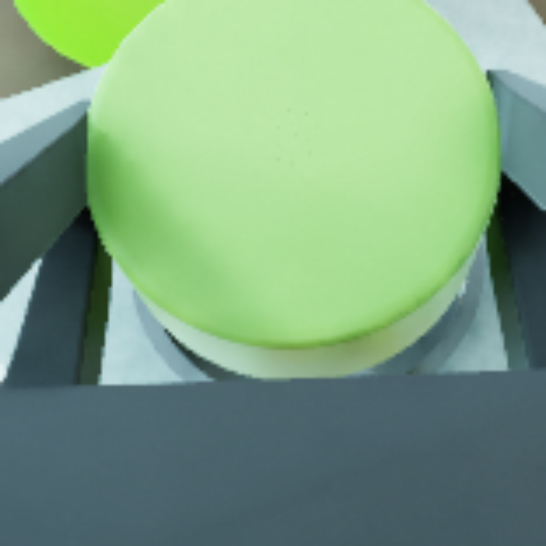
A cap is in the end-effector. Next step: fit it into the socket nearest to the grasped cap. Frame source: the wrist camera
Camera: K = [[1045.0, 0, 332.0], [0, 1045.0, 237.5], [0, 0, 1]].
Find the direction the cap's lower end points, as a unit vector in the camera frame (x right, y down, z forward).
[0.01, 0.31, 0.95]
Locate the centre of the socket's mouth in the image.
[307, 253]
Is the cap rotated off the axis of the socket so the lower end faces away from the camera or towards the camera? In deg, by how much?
11.3° away
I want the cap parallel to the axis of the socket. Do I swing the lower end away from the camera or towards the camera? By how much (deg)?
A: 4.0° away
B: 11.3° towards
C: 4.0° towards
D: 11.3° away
B
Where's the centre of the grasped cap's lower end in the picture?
[299, 204]
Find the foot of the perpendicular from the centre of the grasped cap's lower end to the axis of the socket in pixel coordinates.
[300, 174]
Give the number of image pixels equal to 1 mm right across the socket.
6.5
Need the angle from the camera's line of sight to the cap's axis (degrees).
20.1
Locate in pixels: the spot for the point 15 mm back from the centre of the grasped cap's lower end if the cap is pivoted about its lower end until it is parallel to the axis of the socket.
[294, 139]
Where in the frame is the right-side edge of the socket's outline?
[465, 240]
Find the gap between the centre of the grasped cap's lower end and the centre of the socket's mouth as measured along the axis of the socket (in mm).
22.4
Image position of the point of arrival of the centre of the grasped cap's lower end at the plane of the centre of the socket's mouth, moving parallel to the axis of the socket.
[306, 280]
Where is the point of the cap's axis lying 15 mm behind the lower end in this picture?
[294, 161]
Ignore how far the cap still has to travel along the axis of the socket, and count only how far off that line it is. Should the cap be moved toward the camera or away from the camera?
away from the camera
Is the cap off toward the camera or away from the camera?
toward the camera
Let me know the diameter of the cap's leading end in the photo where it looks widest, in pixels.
361
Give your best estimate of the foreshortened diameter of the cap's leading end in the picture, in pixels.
338
